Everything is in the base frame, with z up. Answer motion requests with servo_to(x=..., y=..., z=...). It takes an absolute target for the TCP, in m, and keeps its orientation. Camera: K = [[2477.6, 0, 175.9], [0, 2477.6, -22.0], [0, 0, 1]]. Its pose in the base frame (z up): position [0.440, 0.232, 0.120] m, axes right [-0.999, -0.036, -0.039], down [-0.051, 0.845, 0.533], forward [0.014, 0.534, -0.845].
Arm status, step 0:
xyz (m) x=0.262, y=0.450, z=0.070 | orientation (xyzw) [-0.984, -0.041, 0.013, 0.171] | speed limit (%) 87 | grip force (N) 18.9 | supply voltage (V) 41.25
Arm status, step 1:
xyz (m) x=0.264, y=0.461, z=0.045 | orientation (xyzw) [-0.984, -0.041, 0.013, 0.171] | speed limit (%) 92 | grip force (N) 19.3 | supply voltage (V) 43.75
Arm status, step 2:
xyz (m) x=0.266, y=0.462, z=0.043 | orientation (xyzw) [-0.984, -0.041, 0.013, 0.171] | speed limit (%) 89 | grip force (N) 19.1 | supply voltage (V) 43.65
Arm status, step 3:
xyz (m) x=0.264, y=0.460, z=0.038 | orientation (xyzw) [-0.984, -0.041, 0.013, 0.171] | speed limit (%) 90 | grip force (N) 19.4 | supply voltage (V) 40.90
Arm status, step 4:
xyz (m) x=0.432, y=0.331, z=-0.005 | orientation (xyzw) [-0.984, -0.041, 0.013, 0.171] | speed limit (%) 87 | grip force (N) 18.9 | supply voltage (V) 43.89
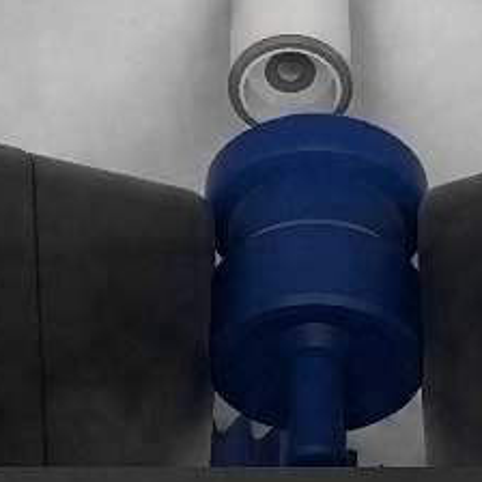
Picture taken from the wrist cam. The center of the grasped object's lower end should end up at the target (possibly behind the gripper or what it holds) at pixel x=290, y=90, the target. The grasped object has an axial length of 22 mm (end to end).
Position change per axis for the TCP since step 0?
x=0.170, y=-0.119, z=-0.075
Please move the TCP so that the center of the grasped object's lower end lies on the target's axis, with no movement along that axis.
servo_to(x=0.434, y=0.329, z=-0.005)
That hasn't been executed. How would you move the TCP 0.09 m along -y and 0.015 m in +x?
servo_to(x=0.447, y=0.241, z=-0.005)
